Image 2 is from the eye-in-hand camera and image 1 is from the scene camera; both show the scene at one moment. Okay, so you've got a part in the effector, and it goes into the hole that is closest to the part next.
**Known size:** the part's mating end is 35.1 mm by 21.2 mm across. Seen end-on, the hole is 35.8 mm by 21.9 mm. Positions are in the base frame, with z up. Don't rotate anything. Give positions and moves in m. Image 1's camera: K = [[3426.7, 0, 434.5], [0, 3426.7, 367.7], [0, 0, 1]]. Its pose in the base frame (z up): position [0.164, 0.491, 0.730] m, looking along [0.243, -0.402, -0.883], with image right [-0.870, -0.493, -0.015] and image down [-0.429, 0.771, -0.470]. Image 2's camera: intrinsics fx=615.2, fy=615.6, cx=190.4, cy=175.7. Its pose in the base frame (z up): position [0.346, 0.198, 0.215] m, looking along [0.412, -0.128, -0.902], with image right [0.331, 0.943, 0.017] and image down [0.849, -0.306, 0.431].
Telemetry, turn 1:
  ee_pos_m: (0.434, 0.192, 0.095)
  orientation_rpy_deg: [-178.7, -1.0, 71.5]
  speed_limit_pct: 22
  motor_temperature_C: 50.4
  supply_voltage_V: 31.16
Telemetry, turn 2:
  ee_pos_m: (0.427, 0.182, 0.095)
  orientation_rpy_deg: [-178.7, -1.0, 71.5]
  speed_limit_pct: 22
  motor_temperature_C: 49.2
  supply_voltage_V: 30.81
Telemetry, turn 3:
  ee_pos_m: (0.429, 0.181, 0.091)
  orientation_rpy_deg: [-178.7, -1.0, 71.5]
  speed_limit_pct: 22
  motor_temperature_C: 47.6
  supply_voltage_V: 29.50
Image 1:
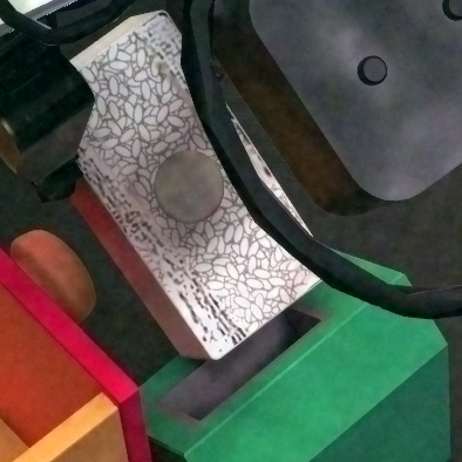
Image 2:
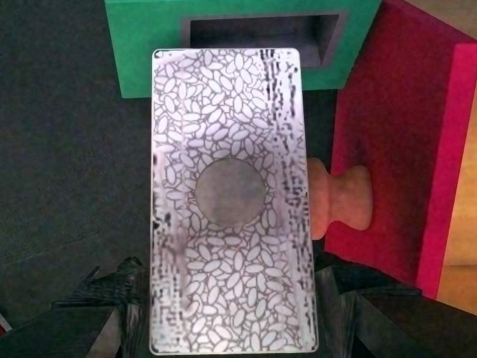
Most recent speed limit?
22%
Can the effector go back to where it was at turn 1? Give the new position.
(0.434, 0.192, 0.095)
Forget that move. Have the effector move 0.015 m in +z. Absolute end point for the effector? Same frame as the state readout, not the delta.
(0.429, 0.181, 0.106)
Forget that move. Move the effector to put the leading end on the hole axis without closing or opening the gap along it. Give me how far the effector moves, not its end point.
(0.002, 0.010, 0.000)
